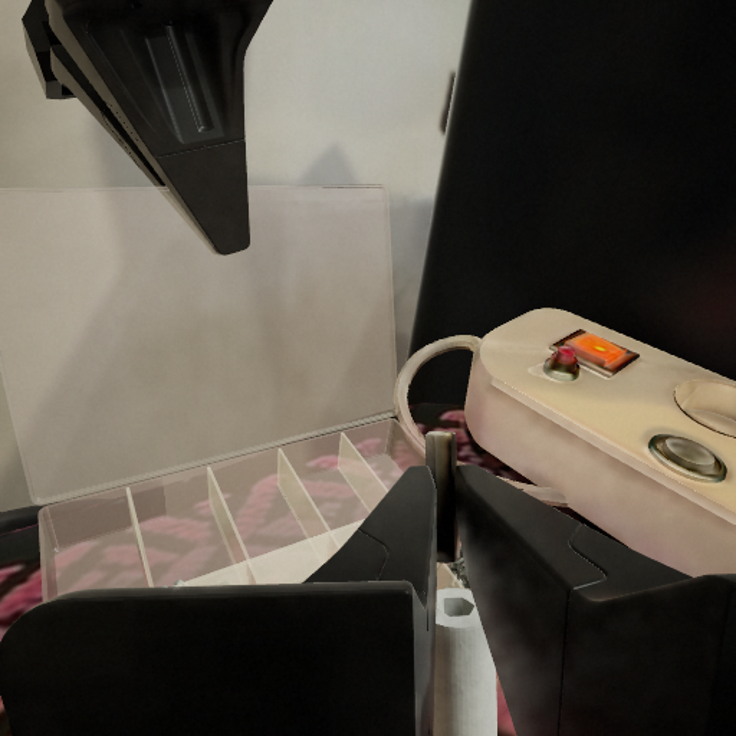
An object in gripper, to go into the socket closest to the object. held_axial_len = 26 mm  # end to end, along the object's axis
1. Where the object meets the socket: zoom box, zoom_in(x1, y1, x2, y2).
zoom_in(260, 400, 550, 690)
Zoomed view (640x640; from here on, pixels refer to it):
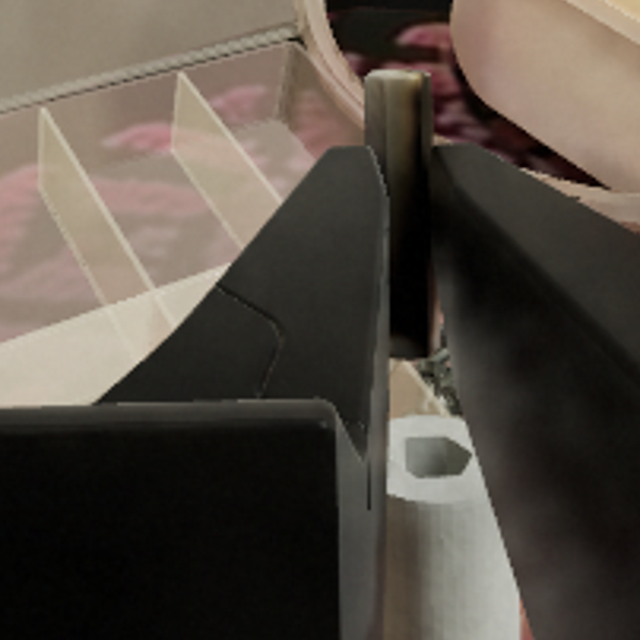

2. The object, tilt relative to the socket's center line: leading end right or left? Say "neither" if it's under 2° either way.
neither

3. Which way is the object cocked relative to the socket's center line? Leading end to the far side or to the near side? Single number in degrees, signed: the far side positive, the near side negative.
-5

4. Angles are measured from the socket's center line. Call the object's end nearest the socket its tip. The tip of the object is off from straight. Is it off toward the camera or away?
toward

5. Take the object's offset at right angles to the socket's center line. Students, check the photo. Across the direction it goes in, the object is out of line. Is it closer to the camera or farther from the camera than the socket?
Closer

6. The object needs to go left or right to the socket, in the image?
Right

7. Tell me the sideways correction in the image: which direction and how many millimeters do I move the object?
Right, 2.0 mm
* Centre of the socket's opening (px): (431, 456)
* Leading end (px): (406, 350)
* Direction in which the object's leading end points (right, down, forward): [0.04, 1.00, 0.00]
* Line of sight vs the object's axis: 70°
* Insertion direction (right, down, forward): [0.04, 1.00, 0.09]
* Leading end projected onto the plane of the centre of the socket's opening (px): (410, 464)
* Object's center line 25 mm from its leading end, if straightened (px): (398, 87)
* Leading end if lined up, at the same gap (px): (428, 343)
